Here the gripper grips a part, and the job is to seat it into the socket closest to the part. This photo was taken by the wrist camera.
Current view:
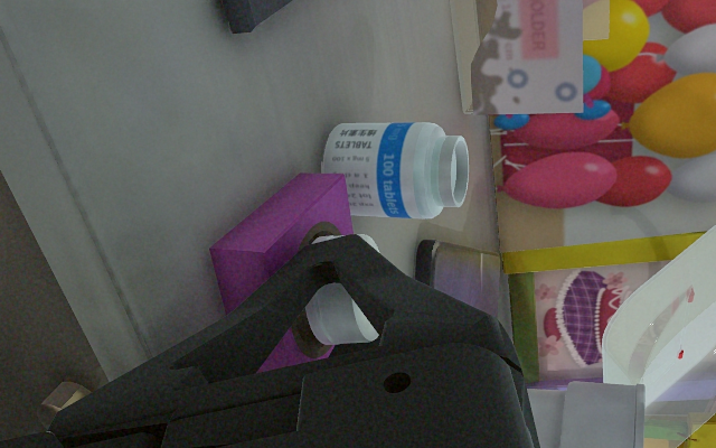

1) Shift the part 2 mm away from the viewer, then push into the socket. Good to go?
Not yet. Tilt the part's back end 8° toward the bottom of the picture, pivoting on its leading end. Then make that move, and push it straight in.
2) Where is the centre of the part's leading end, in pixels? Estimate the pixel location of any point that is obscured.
(326, 290)
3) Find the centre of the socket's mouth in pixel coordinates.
(322, 289)
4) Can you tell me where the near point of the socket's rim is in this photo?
(294, 286)
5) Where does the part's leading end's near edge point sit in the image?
(303, 287)
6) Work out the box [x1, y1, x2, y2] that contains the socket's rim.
[293, 230, 346, 348]
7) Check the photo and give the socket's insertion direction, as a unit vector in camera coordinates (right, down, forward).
[-0.92, -0.04, 0.39]
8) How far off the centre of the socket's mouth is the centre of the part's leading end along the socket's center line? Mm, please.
2 mm
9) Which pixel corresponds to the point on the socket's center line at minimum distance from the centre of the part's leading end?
(329, 290)
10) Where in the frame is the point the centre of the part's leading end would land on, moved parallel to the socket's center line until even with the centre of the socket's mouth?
(318, 289)
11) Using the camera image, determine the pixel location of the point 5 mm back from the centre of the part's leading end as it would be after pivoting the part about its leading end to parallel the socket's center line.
(344, 291)
